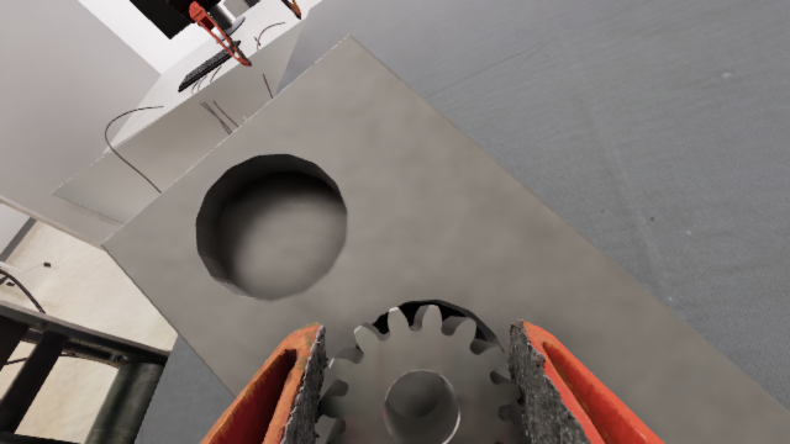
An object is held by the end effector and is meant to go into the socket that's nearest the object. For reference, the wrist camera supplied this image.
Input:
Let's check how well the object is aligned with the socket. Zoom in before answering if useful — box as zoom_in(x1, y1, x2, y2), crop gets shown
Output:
zoom_in(260, 84, 620, 444)
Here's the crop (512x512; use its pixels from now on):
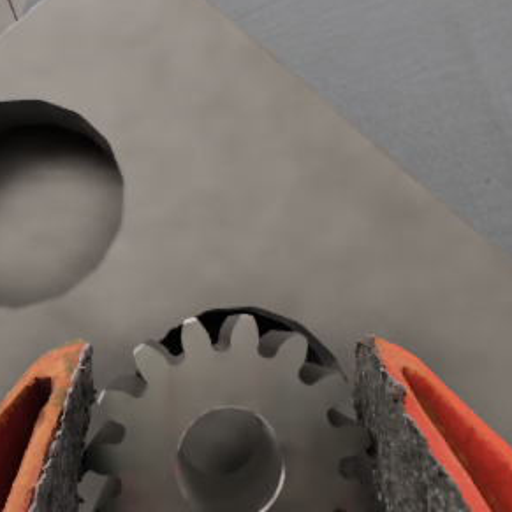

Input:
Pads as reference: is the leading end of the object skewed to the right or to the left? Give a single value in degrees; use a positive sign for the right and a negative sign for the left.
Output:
0

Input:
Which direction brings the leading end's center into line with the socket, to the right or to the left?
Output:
right

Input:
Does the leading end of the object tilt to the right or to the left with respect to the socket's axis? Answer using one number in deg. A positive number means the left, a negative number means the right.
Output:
0
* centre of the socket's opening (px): [241, 425]
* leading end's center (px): [218, 430]
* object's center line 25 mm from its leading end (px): [230, 463]
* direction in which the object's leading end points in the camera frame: [-0.02, 0.22, 0.98]
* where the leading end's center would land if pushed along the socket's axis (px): [216, 425]
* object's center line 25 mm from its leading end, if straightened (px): [228, 459]
